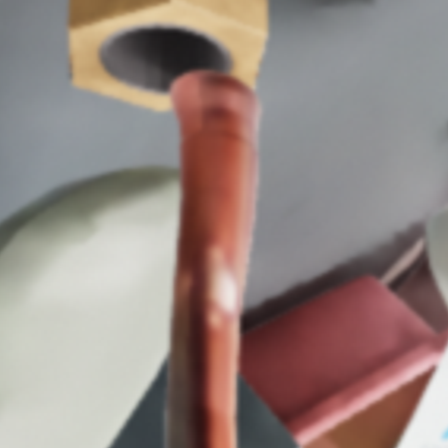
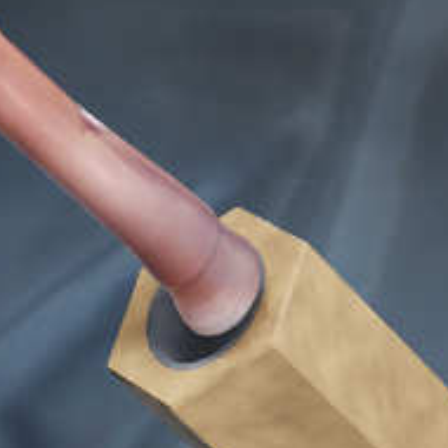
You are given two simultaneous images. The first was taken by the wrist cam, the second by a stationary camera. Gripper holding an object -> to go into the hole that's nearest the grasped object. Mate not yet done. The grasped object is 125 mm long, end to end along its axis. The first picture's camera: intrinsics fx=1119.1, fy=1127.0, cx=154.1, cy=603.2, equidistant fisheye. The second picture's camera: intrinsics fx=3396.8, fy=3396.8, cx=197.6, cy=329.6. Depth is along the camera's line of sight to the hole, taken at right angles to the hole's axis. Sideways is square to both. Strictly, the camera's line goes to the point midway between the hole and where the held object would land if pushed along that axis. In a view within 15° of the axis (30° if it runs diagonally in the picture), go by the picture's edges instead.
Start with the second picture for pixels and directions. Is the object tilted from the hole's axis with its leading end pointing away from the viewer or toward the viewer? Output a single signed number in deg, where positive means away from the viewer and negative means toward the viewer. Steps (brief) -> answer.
If it were straight, the object would be seen about 53° from end-on
It's seen about 53° from end-on
Its tail end leans 53 - 53 = 0°
=> 0

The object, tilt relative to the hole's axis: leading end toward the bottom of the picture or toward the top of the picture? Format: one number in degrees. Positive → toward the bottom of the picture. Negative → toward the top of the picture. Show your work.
Leading end at (228, 295)
30 mm back along its center line: (44, 115)
If it were straight, that would be at (45, 114)
The difference has a component of 1.7 px toward the bottom of the picture
At about 10.73 px/mm, that's 1.7 / 10.73 = 0.2 mm
Its tail end leans asin(0.2 / 30) = 0° that way
=> 0

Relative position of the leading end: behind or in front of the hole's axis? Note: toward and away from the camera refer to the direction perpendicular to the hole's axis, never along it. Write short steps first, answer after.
The second picture: leading end at (228, 295), hole at (203, 304)
The first picture: leading end at (214, 88), hole at (165, 61)
Let g be the gap along the axis, d the offset away from the second picture's camera, and s the offset downward in the second picture
s ≈ -2.4 mm
In the second picture it looks -1.1 mm out along the axis: 0.8 g + 0.6 d = -1.1
In the first picture it looks 3.1 mm out along the axis: 0.86 g - 0.34 d + 0.39 s = 3.1
Solving: g = 2.6 mm, d = -5.3 mm
=> In front
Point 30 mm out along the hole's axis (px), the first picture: (161, 309)
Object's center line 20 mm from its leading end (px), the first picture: (213, 250)
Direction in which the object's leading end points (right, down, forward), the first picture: [0.02, -1.00, 0.06]
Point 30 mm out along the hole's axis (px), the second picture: (22, 127)
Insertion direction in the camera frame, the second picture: [0.57, 0.55, 0.60]
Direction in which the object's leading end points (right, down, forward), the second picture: [0.58, 0.55, 0.60]
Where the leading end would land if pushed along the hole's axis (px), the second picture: (243, 310)
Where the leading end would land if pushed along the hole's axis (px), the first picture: (214, 69)
